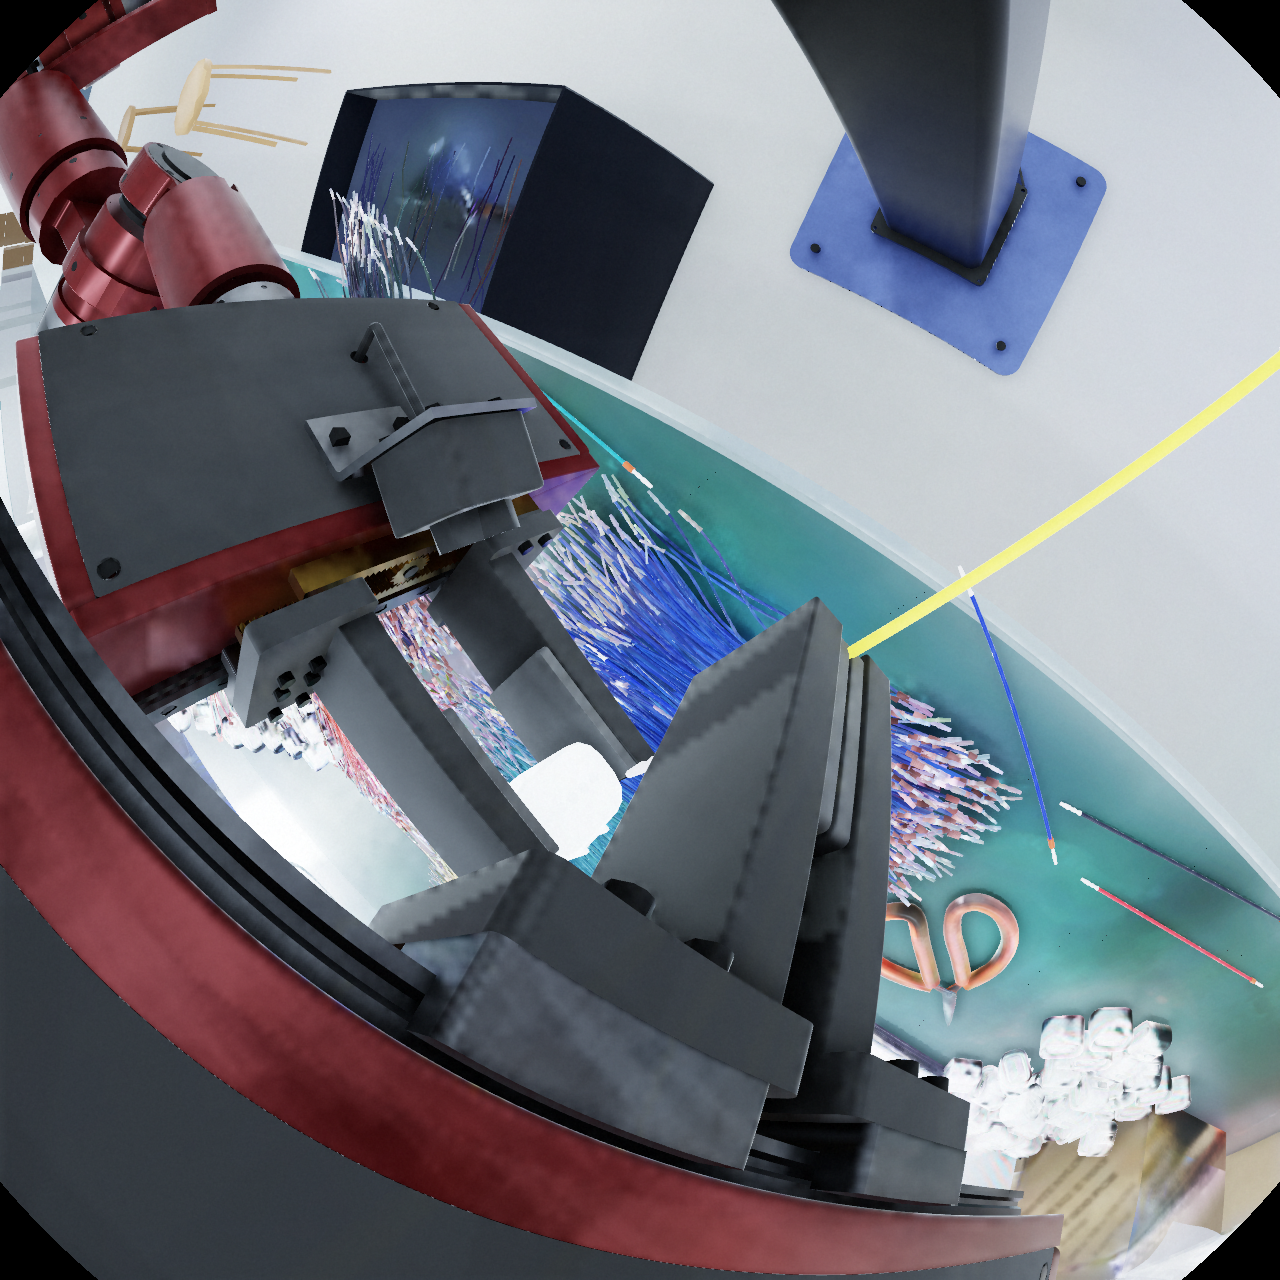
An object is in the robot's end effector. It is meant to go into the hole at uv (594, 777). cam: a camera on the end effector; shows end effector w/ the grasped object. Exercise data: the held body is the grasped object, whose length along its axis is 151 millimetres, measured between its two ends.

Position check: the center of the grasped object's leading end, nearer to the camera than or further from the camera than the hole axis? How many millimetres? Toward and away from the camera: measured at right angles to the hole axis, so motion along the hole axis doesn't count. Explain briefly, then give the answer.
Leading end at (628, 774), hole at (594, 777)
Gap along the axis ≈ 12.7 mm
Pushed straight in, it lands at (593, 791)
Its miss has a component of 7.0 px nearer to the camera
Scale that way ≈ 3.32 px/mm
Offset = 7.0 / 3.32 = 2.1 mm
Answer: nearer, 2.1 mm

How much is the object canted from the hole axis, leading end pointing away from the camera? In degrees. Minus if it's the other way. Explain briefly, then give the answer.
If it were straight, the object would be seen about 44° from end-on
It's seen about 43° from end-on
Its back end leans 44 - 43 = 1° nearer to the camera, so its leading end points further from the camera
Answer: +1

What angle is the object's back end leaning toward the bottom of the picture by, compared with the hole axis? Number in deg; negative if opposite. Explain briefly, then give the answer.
Leading end at (628, 774)
50 mm back along its center line: (820, 670)
If it were straight, that would be at (823, 672)
The difference has a component of 3.4 px toward the top of the picture
At about 6.24 px/mm, that's 3.4 / 6.24 = 0.5 mm
Its back end leans asin(0.5 / 50) = 1° that way, so its leading end points toward the bottom of the picture
Answer: -1

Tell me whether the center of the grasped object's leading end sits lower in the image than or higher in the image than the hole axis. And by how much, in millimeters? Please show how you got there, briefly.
Leading end at (628, 774), hole at (594, 777)
Gap along the axis ≈ 12.7 mm
Pushed straight in, it lands at (593, 791)
Its miss has a component of 11.9 px toward the bottom of the picture
Scale that way ≈ 4.36 px/mm
Offset = 11.9 / 4.36 = 2.7 mm
Answer: lower, 2.7 mm

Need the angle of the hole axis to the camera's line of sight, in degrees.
41°

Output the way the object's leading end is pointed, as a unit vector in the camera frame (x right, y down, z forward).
[-0.62, 0.47, 0.63]
